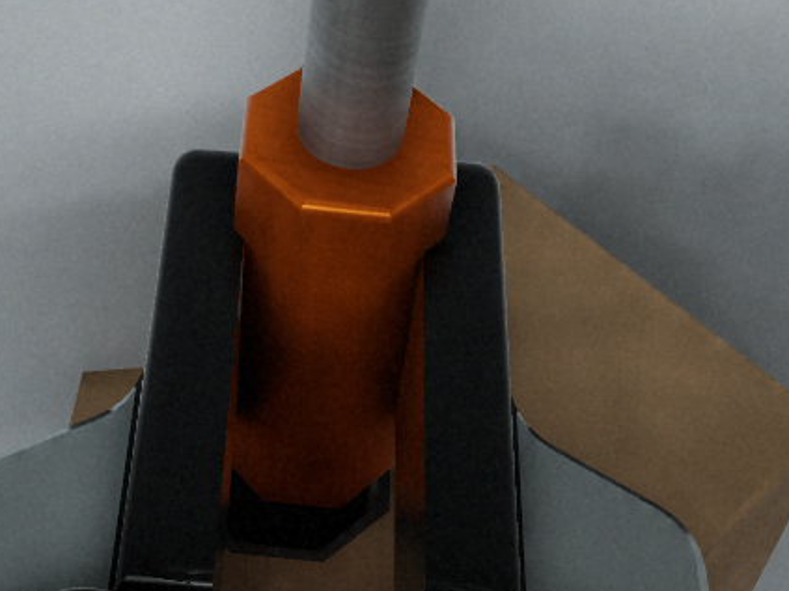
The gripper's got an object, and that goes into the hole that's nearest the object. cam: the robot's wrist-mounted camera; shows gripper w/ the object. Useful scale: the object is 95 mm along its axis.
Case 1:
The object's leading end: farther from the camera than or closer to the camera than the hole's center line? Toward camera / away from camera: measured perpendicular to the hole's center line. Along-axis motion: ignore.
farther

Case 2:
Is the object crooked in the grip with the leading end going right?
no

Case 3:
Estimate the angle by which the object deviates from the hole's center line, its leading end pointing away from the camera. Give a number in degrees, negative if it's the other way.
+2

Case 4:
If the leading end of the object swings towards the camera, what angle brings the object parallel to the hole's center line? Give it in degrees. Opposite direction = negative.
+2

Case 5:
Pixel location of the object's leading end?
(305, 432)

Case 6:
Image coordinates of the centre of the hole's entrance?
(283, 461)

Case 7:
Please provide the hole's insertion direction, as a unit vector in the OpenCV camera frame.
[-0.06, 0.76, 0.64]

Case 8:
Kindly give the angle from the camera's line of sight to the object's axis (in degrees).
33 deg

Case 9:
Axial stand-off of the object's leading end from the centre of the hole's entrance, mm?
2.2 mm

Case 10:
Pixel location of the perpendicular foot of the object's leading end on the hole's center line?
(285, 447)

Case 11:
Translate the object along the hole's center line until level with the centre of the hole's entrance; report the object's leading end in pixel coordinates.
(303, 446)

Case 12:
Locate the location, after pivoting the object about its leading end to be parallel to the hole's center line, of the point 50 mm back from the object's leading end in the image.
(360, 12)
